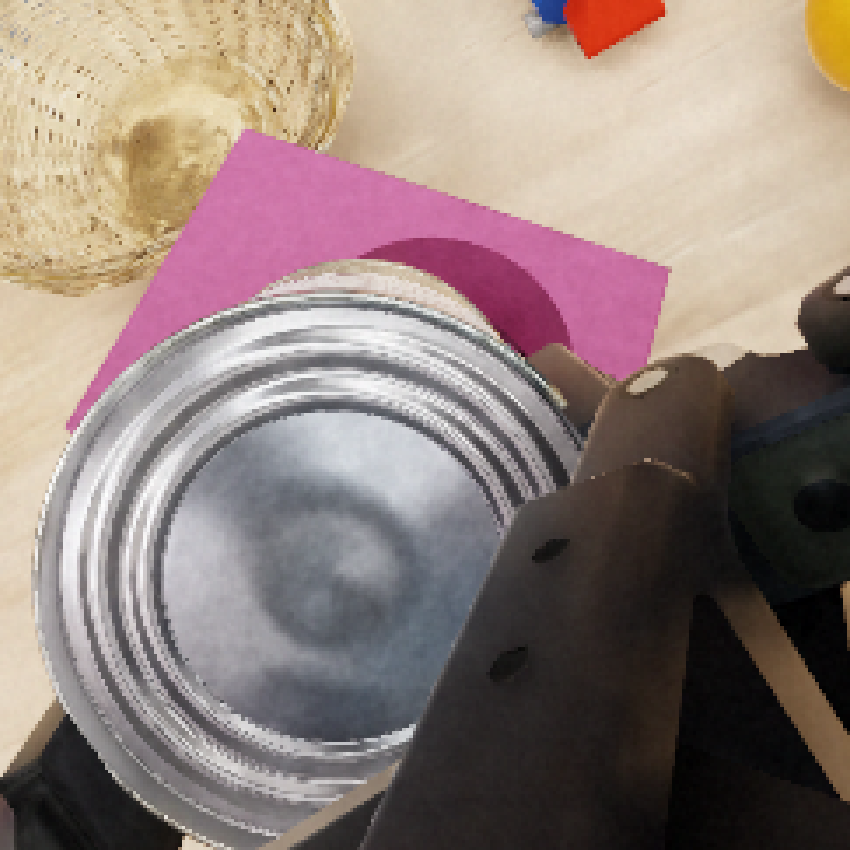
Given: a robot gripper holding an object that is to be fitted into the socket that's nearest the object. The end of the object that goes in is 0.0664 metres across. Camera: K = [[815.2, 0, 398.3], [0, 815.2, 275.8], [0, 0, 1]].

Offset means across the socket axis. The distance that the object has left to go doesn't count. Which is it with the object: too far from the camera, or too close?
Too close to the camera, 28.8 mm.
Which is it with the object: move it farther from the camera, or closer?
Move it farther from the camera, 28.8 mm.
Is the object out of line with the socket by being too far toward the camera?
Yes
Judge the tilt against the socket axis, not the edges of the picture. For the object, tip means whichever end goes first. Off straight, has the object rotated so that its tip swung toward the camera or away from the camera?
Away from the camera
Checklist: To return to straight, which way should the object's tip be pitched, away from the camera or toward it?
The tip should be pitched 33° toward the camera.
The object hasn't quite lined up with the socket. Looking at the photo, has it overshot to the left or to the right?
It has overshot to the left.
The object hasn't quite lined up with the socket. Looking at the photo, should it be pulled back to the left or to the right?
It should be pulled back to the right.
